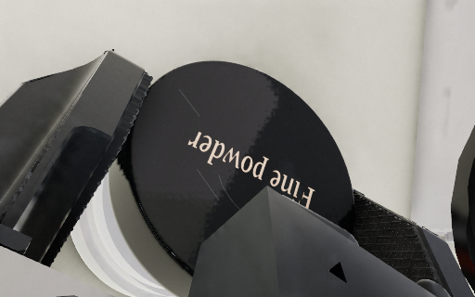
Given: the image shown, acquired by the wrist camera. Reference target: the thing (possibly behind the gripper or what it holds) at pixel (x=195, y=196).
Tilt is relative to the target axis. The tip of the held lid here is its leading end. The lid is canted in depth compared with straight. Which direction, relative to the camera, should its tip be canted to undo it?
Away from the camera
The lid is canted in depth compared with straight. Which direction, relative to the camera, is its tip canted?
Toward the camera
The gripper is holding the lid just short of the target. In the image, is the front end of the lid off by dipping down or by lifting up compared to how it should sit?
down
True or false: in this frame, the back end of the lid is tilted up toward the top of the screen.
True
